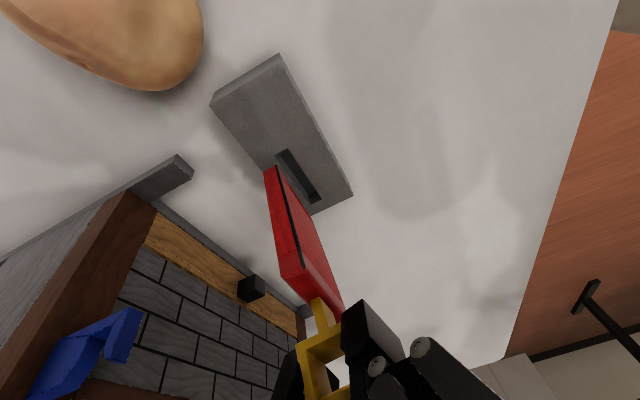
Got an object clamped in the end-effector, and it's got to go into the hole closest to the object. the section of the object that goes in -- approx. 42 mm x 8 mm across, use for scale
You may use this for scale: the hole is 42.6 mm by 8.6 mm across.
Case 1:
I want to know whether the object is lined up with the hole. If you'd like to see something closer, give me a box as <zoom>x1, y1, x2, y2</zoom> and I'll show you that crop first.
<zoom>80, 10, 470, 400</zoom>
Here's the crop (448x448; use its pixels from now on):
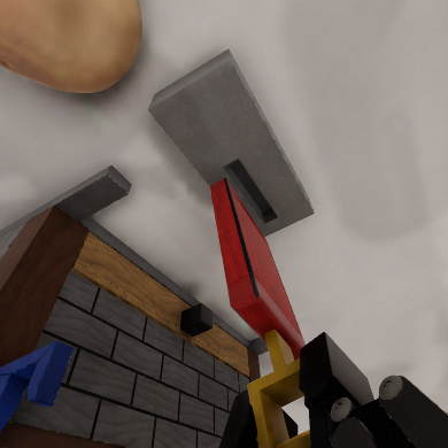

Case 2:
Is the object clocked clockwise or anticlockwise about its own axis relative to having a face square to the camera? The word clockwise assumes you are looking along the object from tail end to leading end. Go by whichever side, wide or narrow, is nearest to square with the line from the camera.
Anticlockwise

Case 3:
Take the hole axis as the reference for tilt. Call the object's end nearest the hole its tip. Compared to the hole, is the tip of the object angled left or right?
Left.

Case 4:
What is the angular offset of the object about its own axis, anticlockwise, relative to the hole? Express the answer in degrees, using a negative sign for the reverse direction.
-3

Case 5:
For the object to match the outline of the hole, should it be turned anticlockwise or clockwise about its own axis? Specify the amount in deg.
Anticlockwise, 3 degrees

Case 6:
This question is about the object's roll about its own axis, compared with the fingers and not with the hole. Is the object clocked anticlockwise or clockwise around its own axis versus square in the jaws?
Clockwise

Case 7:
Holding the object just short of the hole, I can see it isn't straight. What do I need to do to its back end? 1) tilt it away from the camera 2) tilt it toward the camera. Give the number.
1

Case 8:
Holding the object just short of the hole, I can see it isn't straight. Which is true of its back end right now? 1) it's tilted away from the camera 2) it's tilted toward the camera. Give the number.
2

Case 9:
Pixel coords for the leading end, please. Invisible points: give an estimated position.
(240, 214)

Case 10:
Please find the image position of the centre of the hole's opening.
(252, 194)

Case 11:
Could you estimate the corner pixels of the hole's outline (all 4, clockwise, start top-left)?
(222, 167), (238, 158), (278, 217), (264, 224)

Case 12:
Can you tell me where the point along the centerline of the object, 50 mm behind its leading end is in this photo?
(263, 294)

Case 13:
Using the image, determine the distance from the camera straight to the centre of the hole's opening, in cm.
15.7 cm

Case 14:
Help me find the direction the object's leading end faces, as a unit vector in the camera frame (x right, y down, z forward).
[-0.25, -0.55, 0.79]

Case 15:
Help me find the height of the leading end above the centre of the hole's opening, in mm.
15 mm

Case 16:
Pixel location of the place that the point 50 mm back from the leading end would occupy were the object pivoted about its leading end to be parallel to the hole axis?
(250, 305)
